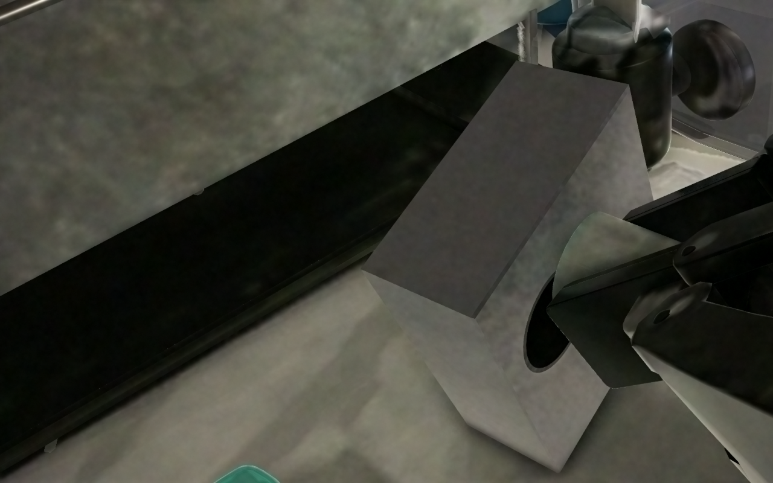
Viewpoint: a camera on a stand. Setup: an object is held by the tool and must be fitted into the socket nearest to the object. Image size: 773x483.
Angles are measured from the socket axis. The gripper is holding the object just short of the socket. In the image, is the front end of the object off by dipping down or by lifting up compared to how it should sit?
up
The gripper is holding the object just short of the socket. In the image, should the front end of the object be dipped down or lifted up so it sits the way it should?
down
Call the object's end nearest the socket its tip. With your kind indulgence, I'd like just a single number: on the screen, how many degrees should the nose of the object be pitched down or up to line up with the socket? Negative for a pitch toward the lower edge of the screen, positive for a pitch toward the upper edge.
-3°
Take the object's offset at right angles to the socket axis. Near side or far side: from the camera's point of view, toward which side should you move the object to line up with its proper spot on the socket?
Far side
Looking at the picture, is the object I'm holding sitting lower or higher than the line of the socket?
higher
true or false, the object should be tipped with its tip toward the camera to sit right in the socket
false
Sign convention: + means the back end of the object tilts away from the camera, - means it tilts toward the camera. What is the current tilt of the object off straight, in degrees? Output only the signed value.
+4
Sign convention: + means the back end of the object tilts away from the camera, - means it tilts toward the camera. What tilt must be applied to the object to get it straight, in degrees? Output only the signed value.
-4
